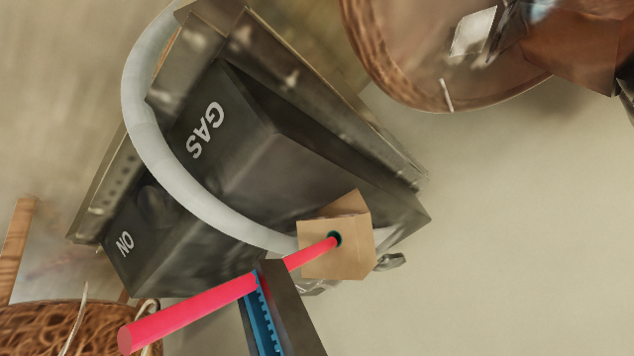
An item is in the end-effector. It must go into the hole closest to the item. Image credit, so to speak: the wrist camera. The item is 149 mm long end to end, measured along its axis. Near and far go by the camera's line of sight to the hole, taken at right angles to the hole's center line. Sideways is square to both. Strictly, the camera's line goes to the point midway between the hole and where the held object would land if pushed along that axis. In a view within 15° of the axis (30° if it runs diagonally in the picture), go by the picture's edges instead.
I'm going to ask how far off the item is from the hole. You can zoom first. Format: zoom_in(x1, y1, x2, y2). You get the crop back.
zoom_in(280, 190, 380, 290)
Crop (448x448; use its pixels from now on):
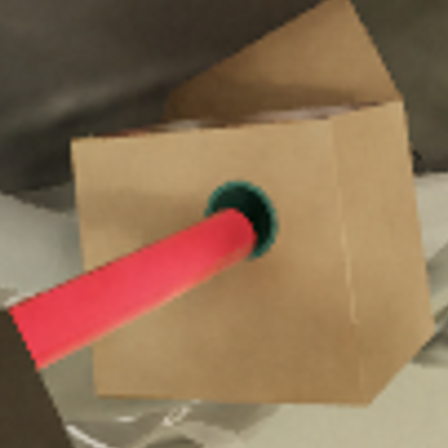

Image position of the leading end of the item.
(230, 236)

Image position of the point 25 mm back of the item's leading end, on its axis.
(171, 264)

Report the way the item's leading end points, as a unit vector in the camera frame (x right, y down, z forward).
[0.45, 0.06, 0.89]

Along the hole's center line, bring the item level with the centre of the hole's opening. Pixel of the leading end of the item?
(236, 233)

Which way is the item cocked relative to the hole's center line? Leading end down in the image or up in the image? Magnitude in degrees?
1° up

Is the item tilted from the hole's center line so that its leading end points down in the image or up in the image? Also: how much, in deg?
1° up

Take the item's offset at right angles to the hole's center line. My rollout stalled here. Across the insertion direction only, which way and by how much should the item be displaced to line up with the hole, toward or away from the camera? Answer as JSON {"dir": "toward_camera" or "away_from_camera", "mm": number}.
{"dir": "toward_camera", "mm": 2.1}

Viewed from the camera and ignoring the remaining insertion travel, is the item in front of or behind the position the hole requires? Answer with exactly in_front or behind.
behind

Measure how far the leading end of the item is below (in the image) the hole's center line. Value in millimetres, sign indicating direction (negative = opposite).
1.9
